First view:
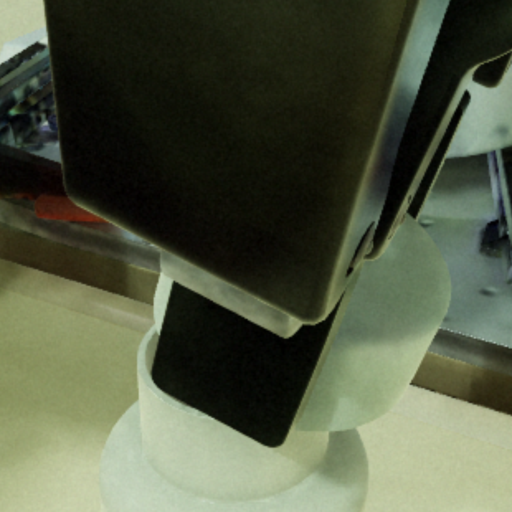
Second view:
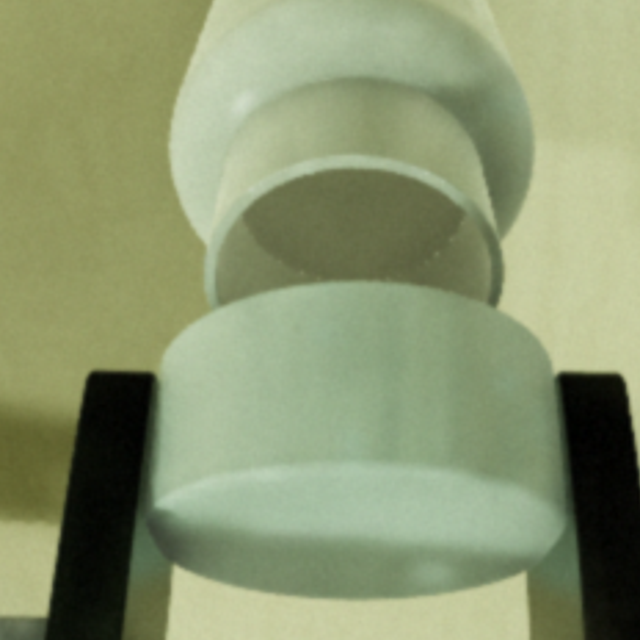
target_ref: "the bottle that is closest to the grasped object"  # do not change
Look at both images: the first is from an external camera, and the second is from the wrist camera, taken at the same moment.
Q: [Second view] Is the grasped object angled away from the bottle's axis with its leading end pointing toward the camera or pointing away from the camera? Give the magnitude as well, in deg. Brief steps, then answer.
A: If it were straight, the grasped object would be seen about 47° from end-on
It's seen about 62° from end-on
Its tail end leans 62 - 47 = 15° away from the camera, so its leading end points toward the camera
Answer: 15 deg toward
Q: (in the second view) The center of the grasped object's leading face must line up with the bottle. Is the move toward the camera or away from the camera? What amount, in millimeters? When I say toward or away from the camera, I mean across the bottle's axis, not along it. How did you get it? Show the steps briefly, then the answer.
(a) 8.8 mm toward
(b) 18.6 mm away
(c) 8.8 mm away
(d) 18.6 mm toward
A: The second view: leading end at [356, 393], bottle at [354, 287]
The first view: leading end at [285, 327], bottle at [236, 353]
Let g be the gap along the axis, d the offset away from the second view's camera, and s the offset to the right in the second view
s ≈ 0.2 mm
In the second view it looks 11.9 mm out along the axis: 0.64 g + 0.77 d = 11.9
In the first view it looks 4.2 mm out along the axis: 0.78 g - 0.25 d + 0.57 s = 4.2
Solving: g = 8.0 mm, d = 8.8 mm
Answer: a
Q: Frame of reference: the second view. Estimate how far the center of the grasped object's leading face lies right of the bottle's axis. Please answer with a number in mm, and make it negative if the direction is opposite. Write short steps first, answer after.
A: Leading end at [356, 393], bottle at [354, 287]
Gap along the axis ≈ 8.1 mm
Pushed straight on, it lands at [356, 344]
Its miss has a component of 1.4 px right
Scale that way ≈ 8.63 px/mm
Offset = 1.4 / 8.63 = 0.2 mm
Answer: 0.2
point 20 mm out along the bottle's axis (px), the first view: [237, 255]
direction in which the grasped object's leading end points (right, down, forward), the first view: [-0.29, 0.74, 0.61]
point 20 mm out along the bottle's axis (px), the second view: [354, 423]
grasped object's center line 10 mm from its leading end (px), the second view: [355, 476]
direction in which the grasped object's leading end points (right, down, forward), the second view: [0.05, -0.86, 0.52]
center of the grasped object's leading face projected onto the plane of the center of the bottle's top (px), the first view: [284, 365]
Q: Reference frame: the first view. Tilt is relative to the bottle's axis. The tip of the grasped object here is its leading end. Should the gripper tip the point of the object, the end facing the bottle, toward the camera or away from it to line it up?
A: Toward the camera
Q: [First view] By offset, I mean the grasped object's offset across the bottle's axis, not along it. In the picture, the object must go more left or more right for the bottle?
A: More left
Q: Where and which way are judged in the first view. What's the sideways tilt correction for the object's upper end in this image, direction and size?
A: Left, 14°
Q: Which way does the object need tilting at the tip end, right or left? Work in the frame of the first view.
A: Right
